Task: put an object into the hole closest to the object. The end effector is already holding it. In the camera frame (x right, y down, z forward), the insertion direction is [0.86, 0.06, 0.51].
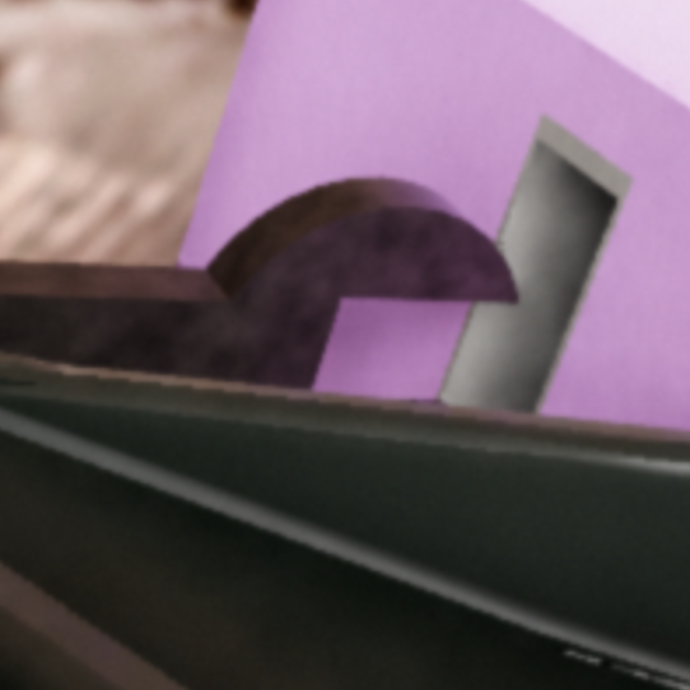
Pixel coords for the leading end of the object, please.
(479, 353)
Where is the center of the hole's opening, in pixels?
(506, 351)
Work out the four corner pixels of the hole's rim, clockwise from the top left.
(538, 138), (618, 198), (475, 558), (409, 483)
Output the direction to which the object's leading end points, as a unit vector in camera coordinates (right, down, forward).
[0.89, 0.06, 0.45]
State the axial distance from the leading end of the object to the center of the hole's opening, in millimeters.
2.4 mm
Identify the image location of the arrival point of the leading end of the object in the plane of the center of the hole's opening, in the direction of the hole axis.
(507, 353)
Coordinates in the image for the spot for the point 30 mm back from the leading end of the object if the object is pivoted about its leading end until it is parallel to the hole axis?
(74, 353)
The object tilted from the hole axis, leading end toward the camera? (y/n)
yes
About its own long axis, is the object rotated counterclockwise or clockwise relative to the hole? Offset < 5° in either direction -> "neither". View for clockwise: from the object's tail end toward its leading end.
neither
